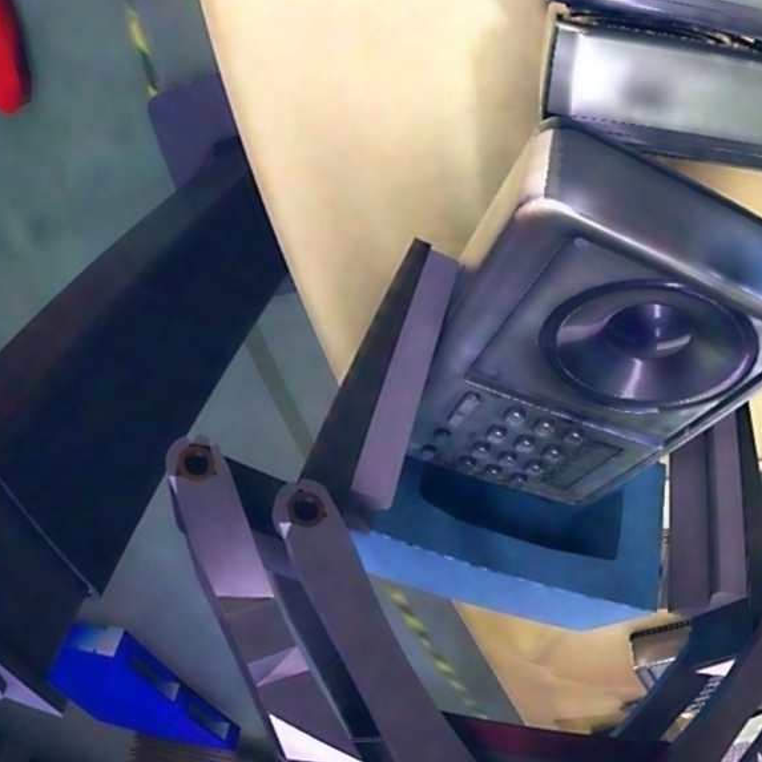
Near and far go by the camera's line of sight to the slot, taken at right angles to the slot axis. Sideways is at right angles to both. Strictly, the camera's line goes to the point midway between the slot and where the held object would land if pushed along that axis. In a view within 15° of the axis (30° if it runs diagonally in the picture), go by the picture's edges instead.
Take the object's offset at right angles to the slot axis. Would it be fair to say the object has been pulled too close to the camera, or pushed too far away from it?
pulled
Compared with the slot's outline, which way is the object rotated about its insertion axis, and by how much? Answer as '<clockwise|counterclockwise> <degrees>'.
counterclockwise 2
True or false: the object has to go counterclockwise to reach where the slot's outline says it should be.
False.
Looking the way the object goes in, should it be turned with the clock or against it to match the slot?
With it
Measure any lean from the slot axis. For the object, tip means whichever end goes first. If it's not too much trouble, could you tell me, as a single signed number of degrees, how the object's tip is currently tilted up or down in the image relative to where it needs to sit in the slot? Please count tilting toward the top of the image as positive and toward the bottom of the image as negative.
-2°
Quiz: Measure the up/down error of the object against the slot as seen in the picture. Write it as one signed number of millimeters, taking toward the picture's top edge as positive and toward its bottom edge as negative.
+21 mm
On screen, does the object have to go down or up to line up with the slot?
Down
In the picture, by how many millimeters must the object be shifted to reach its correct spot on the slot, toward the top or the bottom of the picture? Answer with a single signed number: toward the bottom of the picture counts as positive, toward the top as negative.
+21 mm
